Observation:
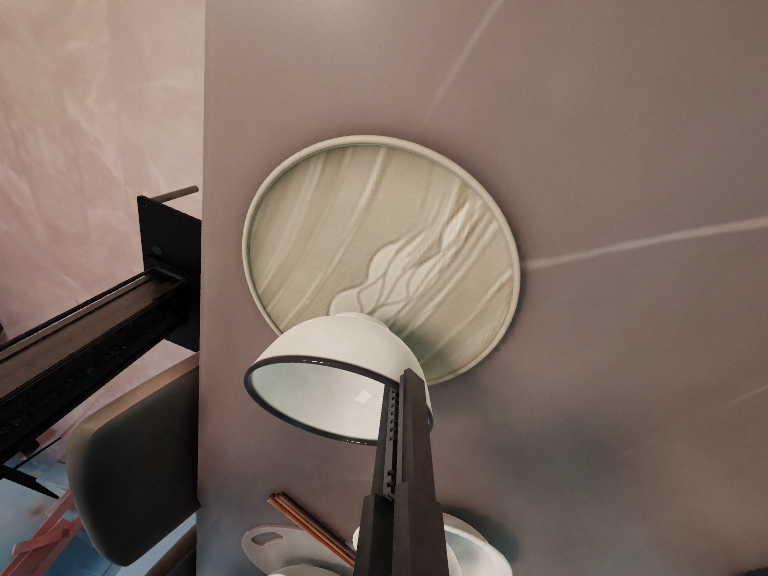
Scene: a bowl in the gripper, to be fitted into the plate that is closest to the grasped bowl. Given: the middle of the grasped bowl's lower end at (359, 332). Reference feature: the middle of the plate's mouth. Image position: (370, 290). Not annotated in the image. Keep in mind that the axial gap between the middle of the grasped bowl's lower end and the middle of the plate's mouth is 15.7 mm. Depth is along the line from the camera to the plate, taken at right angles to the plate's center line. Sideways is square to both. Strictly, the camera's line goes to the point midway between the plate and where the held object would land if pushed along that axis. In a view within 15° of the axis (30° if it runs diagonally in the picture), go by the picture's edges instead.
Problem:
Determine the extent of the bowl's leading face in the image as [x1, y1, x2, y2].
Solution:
[327, 311, 392, 350]
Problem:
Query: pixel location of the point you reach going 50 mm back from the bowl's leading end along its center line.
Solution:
(341, 397)
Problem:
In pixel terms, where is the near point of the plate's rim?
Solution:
(429, 156)
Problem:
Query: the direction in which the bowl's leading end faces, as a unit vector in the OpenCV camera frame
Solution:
[0.18, -0.72, 0.67]
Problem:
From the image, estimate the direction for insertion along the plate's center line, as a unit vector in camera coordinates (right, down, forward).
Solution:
[0.20, -0.50, 0.85]
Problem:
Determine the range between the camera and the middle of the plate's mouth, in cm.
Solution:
22.4 cm
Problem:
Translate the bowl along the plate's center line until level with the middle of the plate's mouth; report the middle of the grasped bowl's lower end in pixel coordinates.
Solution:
(365, 319)
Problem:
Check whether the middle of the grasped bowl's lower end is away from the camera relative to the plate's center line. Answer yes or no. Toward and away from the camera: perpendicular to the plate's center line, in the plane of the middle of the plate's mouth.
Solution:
Yes
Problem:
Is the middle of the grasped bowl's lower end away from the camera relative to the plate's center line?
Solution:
Yes
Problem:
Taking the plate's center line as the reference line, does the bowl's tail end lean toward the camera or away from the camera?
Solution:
Away
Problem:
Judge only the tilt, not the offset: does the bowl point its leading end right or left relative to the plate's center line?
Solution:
Left
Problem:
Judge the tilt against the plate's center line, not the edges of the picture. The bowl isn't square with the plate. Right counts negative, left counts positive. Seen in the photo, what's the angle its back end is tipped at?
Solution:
-6°
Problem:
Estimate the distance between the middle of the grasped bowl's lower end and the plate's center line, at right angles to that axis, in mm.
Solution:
27.5 mm
